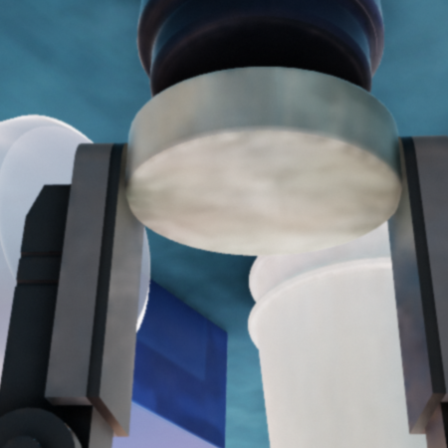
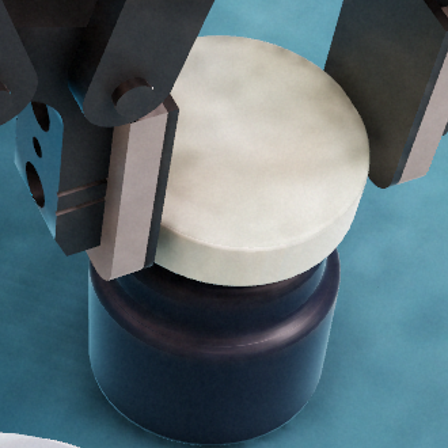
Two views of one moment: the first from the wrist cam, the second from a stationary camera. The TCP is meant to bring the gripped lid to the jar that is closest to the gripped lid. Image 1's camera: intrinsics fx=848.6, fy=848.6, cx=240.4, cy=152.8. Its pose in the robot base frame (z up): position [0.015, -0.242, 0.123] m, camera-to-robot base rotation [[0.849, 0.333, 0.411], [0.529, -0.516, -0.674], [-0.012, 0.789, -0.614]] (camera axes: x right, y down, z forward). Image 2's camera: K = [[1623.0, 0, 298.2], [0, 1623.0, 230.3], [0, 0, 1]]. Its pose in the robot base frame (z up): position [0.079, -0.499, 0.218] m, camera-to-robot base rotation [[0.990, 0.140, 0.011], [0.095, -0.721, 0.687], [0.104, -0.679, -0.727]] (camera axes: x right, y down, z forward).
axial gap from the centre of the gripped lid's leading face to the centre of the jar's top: 8.3 mm
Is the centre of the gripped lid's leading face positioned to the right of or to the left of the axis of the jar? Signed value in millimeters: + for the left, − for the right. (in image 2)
-0.5
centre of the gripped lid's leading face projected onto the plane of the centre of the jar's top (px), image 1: x=262, y=100
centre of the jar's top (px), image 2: x=220, y=214
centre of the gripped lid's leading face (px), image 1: x=263, y=141
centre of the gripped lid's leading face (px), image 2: x=227, y=177
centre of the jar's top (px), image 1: x=260, y=98
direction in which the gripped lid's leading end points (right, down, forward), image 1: [0.00, -0.87, 0.50]
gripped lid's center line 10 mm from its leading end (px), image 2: x=236, y=136
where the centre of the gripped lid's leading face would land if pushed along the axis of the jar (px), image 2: x=223, y=215
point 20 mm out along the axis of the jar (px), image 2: x=229, y=120
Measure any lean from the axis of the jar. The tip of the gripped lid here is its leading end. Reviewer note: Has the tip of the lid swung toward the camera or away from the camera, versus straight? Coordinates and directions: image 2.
The tip has swung 7° away from the camera.
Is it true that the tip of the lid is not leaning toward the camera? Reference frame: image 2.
Yes
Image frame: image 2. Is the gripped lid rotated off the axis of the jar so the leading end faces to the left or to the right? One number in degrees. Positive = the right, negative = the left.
-4
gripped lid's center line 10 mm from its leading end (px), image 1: x=263, y=201
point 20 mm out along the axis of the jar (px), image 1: x=260, y=204
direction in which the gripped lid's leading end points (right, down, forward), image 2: [-0.17, 0.58, 0.80]
